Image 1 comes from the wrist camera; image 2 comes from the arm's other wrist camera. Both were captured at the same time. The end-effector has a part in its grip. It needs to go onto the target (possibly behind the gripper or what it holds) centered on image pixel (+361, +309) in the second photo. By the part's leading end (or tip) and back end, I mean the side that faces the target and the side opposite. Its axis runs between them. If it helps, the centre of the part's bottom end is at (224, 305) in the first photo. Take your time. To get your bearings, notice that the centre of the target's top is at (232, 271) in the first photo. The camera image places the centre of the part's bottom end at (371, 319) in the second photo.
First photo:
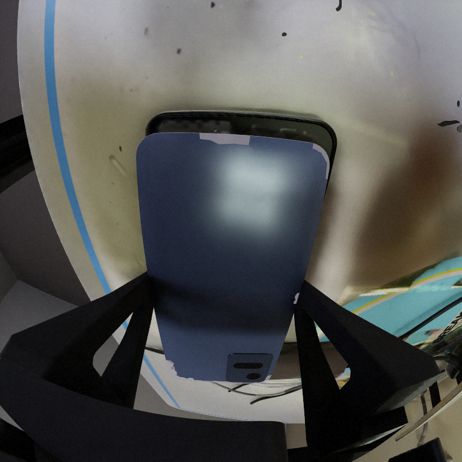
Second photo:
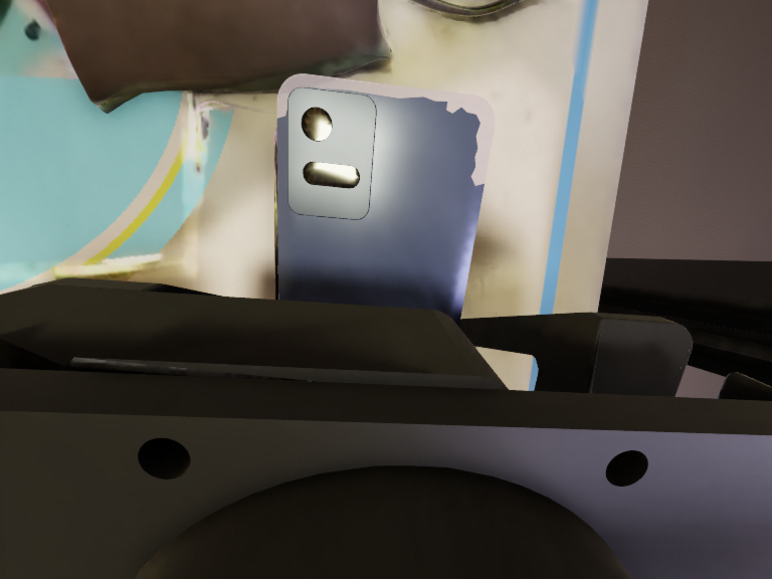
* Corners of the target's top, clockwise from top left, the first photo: (141, 113), (341, 123), (278, 344), (184, 331)
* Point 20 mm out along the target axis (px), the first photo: (227, 299)
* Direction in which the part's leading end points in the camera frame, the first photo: [0.00, -0.44, 0.90]
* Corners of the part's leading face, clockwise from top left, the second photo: (277, 83), (496, 110), (432, 473), (280, 469)
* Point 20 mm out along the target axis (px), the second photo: (367, 318)
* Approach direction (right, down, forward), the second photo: [-0.20, -0.12, 0.97]
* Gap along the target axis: 23.6 mm
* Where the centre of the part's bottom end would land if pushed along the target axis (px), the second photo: (363, 308)
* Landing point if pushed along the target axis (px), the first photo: (231, 271)
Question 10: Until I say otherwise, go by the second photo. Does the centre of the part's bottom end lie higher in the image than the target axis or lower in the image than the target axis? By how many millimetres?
Higher, 0.4 mm
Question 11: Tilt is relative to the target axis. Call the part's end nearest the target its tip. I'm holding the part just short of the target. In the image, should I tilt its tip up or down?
Down
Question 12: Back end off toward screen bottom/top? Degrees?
Toward screen bottom, 10°
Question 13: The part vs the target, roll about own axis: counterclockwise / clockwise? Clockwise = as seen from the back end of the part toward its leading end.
Clockwise
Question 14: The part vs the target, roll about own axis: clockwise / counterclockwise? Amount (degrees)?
Clockwise, 2 deg
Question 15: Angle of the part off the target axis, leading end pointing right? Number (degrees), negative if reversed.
8
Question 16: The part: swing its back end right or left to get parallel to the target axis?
Right
